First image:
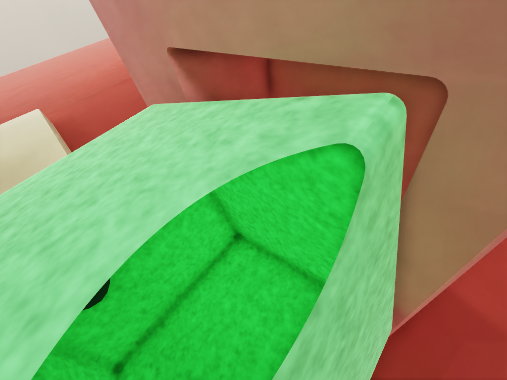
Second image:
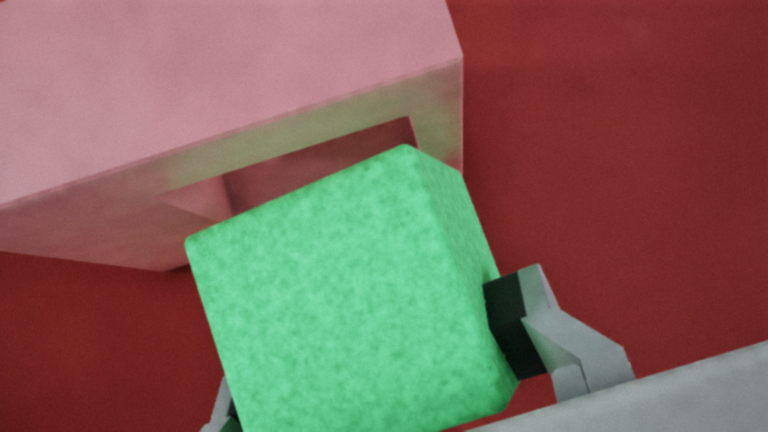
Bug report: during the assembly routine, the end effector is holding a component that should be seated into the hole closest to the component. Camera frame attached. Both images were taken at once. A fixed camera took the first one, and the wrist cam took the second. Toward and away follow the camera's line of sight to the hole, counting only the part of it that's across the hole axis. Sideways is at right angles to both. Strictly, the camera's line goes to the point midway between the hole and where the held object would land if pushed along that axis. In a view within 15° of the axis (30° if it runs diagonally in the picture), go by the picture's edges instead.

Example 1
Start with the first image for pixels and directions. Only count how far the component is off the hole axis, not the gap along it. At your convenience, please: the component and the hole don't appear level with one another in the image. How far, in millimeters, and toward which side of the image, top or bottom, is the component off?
Toward the bottom, 5.7 mm
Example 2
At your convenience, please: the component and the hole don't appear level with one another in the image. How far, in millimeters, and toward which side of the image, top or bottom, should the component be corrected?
Toward the top, 5.7 mm
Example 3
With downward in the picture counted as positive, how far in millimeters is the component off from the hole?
+5.7 mm
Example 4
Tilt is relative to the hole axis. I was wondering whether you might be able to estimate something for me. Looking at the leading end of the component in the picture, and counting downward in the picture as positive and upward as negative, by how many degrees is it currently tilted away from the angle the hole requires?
-4°
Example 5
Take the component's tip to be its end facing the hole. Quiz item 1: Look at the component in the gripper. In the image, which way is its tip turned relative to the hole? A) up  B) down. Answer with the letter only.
A
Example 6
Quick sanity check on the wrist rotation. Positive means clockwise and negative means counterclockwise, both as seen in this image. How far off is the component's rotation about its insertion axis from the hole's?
-12°
